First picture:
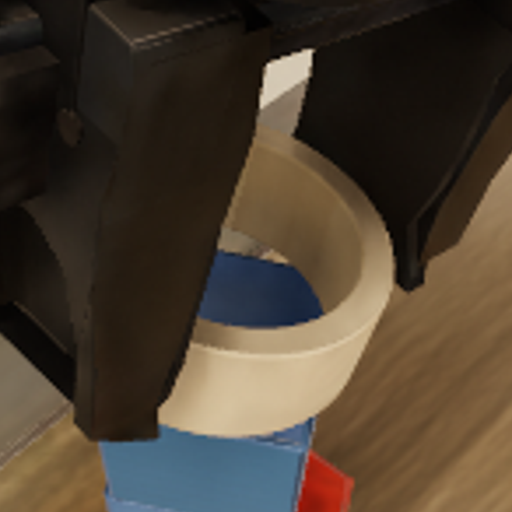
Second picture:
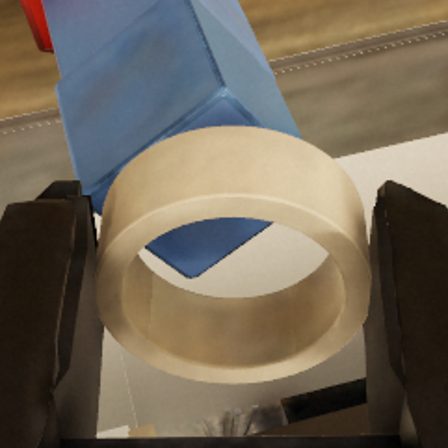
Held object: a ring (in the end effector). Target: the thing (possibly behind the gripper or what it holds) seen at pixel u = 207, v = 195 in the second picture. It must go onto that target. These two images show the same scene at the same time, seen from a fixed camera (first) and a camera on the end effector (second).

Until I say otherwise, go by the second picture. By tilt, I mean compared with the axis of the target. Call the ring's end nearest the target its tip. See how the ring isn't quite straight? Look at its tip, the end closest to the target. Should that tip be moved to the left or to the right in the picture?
Left
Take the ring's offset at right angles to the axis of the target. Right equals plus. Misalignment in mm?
2.2 mm
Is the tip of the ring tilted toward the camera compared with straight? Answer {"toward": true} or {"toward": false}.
{"toward": false}
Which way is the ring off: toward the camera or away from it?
Away from the camera, 0.8 mm.
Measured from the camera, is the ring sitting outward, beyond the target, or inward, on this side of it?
Outward
